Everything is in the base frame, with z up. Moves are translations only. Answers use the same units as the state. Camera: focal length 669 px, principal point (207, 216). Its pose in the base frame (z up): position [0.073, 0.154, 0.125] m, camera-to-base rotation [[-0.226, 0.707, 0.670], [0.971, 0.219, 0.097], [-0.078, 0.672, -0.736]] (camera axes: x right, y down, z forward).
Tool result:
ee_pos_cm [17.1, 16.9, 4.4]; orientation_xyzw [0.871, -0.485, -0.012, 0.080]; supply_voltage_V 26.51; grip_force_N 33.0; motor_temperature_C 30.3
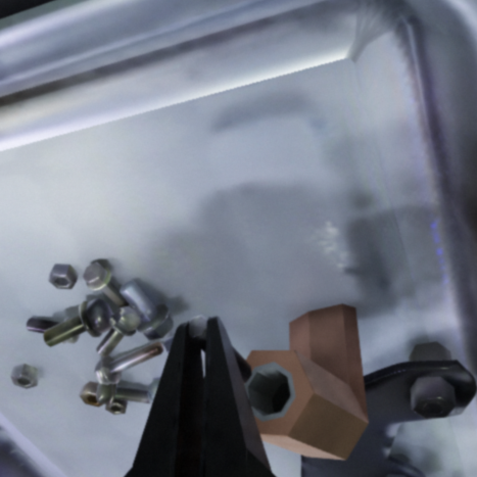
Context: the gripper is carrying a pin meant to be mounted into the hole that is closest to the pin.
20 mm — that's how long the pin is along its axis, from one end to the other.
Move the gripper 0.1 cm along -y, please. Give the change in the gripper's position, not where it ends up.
[0.0, -0.1, 0.0]
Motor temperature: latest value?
30.3 C
